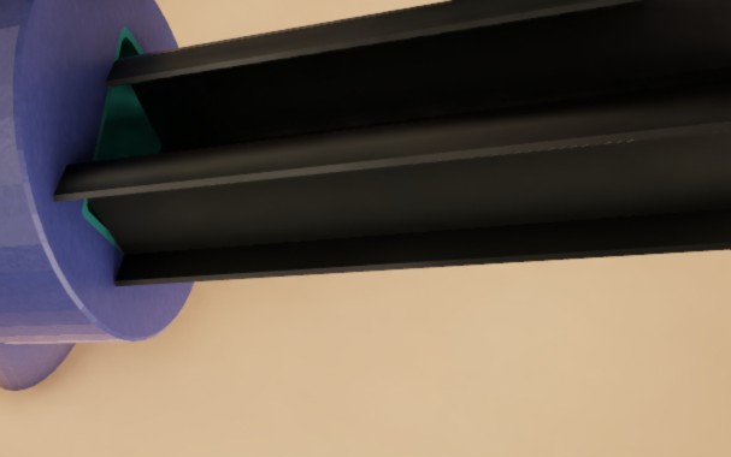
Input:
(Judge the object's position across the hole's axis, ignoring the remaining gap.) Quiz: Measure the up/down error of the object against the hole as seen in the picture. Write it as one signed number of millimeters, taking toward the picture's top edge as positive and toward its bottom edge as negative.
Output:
-2.5 mm

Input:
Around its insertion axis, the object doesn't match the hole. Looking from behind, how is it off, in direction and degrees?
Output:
Clockwise by 14°

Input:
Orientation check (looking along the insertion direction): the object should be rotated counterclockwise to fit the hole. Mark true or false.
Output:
True

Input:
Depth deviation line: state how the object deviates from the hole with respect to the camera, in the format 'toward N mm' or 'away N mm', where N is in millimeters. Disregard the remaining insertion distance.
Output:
toward 9.4 mm
